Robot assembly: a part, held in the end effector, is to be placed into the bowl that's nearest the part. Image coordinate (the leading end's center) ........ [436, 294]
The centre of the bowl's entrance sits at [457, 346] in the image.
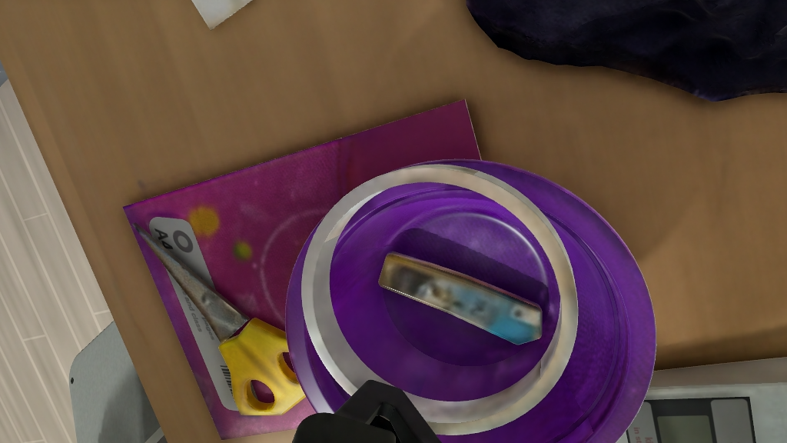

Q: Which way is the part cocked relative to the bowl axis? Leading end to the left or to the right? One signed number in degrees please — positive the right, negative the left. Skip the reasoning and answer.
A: +7.0
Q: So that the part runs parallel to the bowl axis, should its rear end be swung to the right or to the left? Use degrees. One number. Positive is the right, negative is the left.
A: +7.0
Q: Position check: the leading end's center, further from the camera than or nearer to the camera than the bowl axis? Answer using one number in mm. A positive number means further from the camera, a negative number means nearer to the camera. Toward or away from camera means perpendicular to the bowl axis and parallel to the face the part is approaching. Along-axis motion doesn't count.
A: -33
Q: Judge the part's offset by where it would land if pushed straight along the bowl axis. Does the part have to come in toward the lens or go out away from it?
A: out
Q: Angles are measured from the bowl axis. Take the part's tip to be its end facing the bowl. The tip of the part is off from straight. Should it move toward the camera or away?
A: toward
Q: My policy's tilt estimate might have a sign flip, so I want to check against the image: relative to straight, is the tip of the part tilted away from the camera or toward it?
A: The tip is tilted away from the camera.
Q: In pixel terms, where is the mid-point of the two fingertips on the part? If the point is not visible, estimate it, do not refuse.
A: [384, 396]
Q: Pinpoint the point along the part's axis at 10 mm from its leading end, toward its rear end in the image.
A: [430, 303]
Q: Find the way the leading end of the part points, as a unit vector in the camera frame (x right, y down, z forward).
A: [0.30, -0.18, 0.94]
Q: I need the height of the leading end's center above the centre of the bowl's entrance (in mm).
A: 25
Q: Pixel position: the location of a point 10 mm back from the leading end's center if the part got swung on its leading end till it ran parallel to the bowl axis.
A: [433, 305]
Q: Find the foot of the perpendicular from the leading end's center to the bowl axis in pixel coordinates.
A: [452, 378]
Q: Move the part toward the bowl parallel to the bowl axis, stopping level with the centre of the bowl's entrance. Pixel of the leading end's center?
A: [442, 270]
